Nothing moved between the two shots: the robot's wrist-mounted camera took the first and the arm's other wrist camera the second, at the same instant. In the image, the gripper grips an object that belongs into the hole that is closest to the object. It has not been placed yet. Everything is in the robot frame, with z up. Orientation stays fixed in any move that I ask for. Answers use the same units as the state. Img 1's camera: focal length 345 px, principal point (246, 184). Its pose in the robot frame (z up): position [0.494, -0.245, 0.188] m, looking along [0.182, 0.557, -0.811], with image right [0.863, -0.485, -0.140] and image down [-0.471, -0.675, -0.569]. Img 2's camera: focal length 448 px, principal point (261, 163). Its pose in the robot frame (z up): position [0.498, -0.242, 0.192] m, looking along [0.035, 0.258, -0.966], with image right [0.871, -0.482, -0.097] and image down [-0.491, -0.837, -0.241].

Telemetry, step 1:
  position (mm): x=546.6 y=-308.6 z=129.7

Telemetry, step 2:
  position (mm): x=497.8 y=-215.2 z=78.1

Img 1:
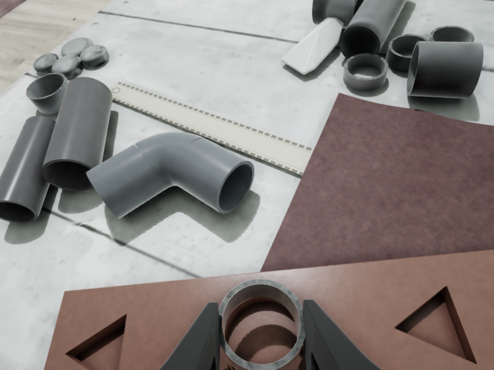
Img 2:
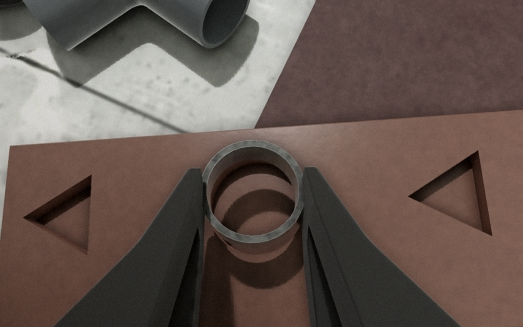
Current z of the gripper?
78.1
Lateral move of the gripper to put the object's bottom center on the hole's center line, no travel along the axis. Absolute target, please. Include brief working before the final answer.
Now at x=497.8 y=-215.2 z=78.1
Move by x=-0.2 y=-0.1 z=0.0
x: 497.8 - 0.2 = 497.6
y: -215.2 - 0.1 = -215.3
z: 78.1 + 0.0 = 78.1
=> x=497.6 y=-215.3 z=78.1
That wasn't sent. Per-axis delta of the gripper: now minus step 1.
x=-48.8 y=93.4 z=-51.6
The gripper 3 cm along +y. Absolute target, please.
x=497.8 y=-185.2 z=78.1
